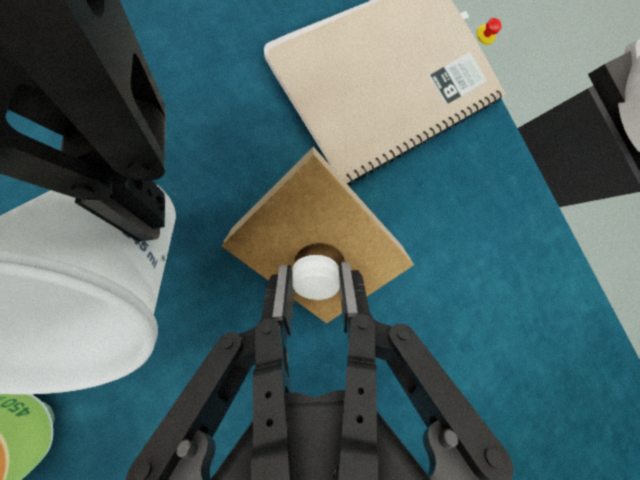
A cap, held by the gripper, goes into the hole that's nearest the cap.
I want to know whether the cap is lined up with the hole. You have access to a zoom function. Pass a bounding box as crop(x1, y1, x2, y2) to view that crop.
crop(260, 200, 380, 320)
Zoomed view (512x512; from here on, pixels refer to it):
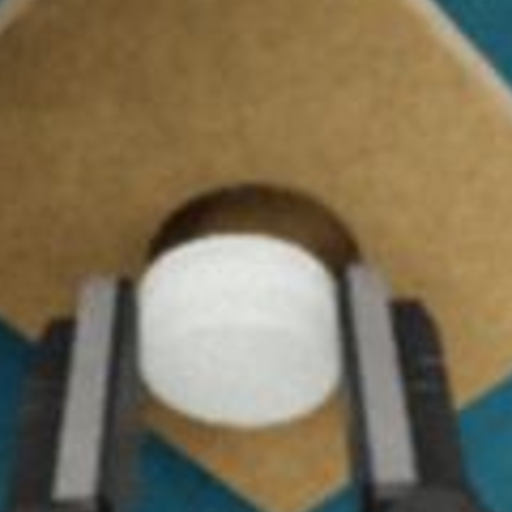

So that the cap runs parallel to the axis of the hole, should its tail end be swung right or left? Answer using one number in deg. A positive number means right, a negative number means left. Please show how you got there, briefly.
Leading end at (237, 295)
10 mm back along its center line: (238, 348)
If it were straight, that would be at (238, 336)
The difference has a component of 1.2 px left
At about 6.66 px/mm, that's 1.2 / 6.66 = 0.2 mm
Its tail end leans asin(0.2 / 10) = 1° that way, so its leading end points right
Final answer: 1

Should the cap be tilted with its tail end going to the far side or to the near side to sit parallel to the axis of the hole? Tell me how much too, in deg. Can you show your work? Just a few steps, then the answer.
If it were straight, the cap would be seen about 37° from end-on
It's seen about 52° from end-on
Its tail end leans 52 - 37 = 15° to the far side, so its leading end points to the near side
Final answer: 15° to the near side

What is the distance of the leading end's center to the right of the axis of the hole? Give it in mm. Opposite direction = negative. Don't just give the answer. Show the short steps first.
Leading end at (237, 295), hole at (253, 279)
Gap along the axis ≈ 5.4 mm
Pushed straight in, it lands at (236, 275)
Its miss has a component of 16.3 px left
Scale that way ≈ 6.16 px/mm
Offset = 16.3 / 6.16 = 2.6 mm
Final answer: -2.6
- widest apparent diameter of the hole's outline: 220 px
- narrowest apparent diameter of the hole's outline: 178 px
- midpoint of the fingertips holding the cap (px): (237, 341)
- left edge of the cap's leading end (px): (138, 298)
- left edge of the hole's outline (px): (142, 284)
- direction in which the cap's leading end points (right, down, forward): [-0.02, -0.71, 0.71]
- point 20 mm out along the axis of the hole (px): (257, 359)
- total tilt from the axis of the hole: 15°
